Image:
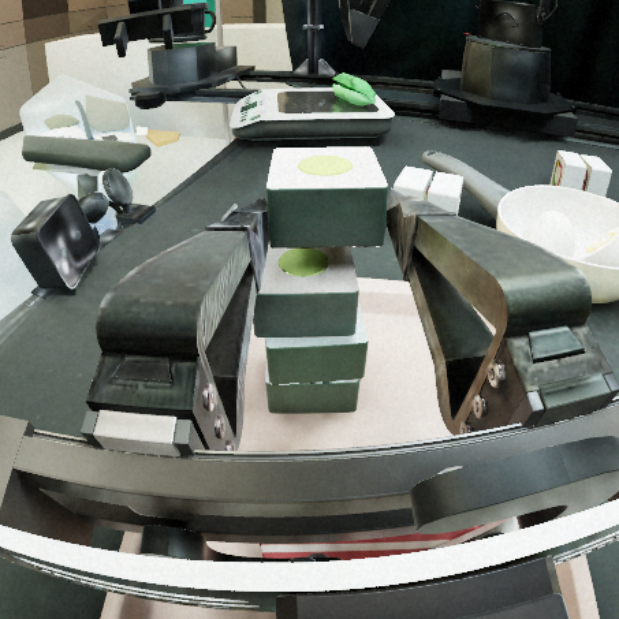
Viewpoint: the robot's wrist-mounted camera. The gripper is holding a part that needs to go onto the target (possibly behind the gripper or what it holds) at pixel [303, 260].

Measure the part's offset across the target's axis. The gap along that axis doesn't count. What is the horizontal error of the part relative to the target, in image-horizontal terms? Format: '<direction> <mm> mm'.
right 8 mm
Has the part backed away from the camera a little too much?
Yes
